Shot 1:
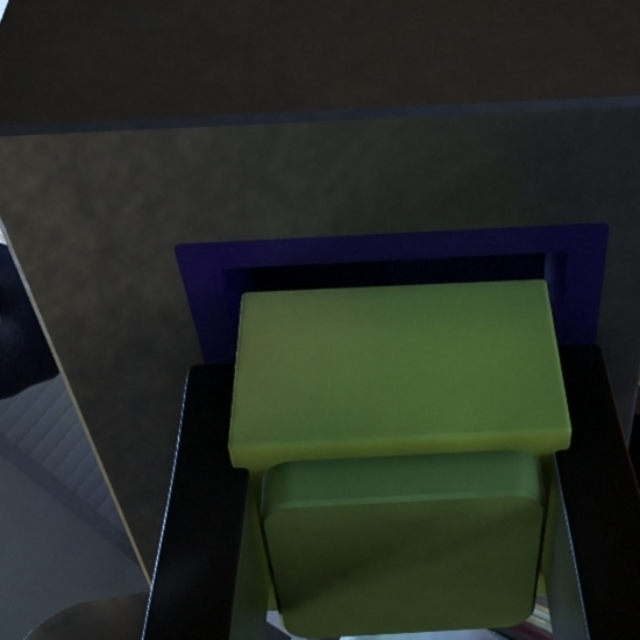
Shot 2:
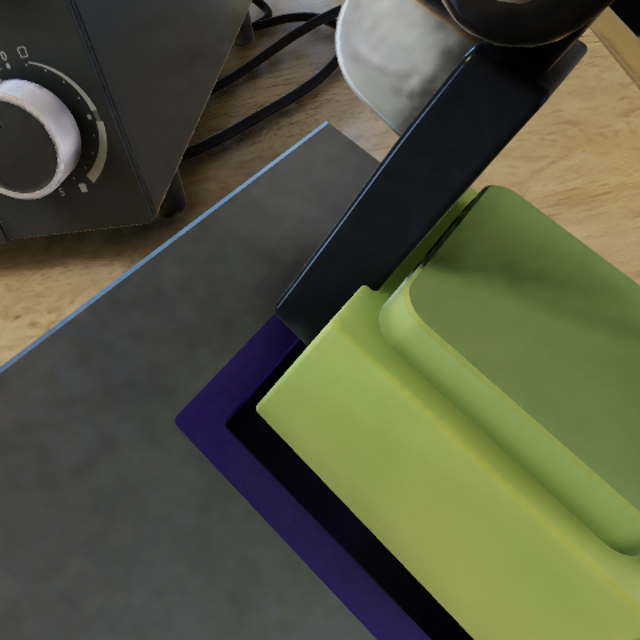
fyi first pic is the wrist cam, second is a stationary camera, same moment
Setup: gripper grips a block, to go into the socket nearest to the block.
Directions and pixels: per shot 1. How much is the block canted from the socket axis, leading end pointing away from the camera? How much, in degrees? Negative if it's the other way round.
0.7
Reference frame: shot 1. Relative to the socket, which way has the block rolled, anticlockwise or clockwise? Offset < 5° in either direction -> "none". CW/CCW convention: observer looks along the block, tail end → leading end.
none
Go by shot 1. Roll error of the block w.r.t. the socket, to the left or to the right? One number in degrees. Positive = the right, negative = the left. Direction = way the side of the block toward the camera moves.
1.3
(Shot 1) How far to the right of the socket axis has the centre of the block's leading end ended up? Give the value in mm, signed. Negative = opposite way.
0
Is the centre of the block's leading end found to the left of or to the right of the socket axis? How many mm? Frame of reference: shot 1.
0 mm
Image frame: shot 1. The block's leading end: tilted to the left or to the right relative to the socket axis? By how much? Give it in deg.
Left, 0.6°
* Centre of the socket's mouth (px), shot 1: (402, 367)
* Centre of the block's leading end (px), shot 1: (398, 378)
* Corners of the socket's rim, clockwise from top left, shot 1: (219, 269), (568, 251), (551, 447), (264, 463)
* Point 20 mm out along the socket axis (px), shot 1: (406, 524)
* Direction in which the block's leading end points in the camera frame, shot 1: [-0.06, -0.68, 0.73]
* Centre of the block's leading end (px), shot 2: (432, 426)
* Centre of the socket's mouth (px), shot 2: (427, 435)
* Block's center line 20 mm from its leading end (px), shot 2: (543, 344)
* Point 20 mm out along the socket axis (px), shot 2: (534, 356)
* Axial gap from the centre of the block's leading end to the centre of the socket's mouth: 2 mm
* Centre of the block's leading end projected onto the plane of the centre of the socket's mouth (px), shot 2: (424, 431)
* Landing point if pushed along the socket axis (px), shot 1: (398, 366)
